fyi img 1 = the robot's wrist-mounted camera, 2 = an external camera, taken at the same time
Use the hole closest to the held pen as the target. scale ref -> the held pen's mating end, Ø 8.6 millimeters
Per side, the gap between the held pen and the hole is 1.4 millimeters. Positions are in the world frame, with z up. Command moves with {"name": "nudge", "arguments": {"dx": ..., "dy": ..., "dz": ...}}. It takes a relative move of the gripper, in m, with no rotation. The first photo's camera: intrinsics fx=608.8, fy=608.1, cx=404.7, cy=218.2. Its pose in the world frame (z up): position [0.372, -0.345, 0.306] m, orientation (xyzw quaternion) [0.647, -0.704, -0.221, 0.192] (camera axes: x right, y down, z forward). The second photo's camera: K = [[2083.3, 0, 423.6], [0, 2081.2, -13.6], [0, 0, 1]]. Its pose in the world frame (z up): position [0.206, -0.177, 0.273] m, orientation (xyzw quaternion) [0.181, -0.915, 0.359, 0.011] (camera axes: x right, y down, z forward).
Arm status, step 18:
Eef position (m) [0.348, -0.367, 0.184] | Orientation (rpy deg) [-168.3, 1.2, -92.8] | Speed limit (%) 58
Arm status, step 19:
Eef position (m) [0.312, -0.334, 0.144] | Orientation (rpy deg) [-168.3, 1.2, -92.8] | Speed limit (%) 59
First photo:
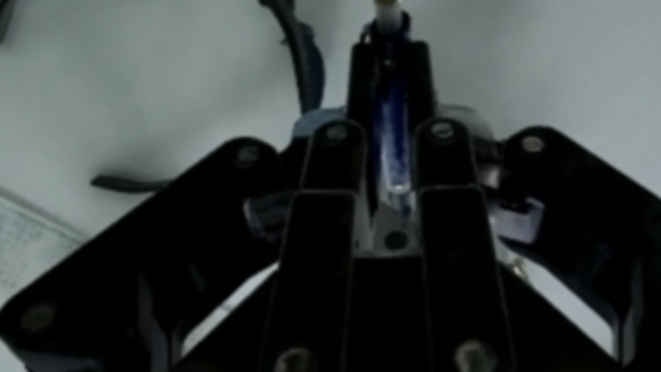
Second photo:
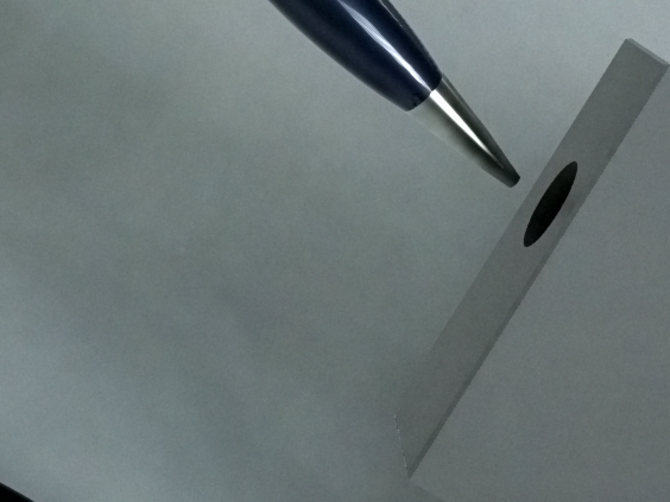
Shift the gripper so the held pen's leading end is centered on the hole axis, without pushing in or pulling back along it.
{"name": "nudge", "arguments": {"dx": -0.001, "dy": 0.004, "dz": 0.005}}
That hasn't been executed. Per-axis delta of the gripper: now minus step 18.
[-0.036, 0.033, -0.040]
